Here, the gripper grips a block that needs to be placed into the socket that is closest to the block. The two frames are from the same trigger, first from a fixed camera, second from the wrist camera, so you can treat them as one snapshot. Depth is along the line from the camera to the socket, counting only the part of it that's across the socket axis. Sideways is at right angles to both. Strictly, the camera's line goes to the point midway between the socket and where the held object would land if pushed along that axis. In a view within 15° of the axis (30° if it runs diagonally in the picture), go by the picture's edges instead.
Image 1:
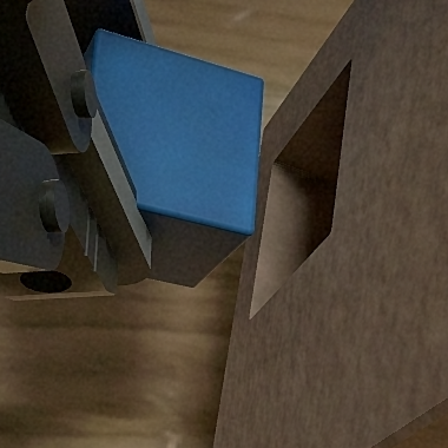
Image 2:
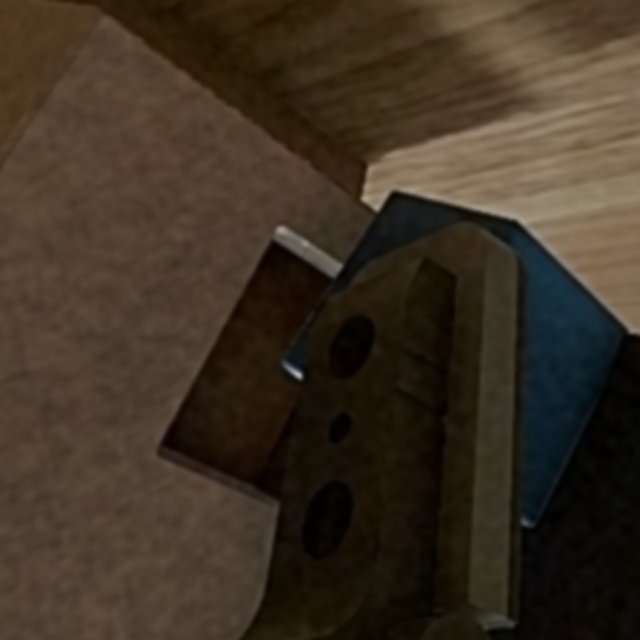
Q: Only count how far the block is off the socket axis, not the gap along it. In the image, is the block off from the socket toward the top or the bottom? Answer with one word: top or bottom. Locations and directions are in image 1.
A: bottom
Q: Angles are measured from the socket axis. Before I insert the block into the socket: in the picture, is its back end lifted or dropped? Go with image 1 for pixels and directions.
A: Dropped
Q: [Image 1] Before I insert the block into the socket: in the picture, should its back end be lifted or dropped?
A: Lifted
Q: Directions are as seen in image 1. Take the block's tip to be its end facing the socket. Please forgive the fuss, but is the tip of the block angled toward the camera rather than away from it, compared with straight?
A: No
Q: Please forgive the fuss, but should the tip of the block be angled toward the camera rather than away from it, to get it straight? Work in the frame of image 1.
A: Yes
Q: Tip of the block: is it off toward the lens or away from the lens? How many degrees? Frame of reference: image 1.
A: Away from the lens, 5.0°
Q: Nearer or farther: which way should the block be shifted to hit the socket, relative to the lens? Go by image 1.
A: Nearer
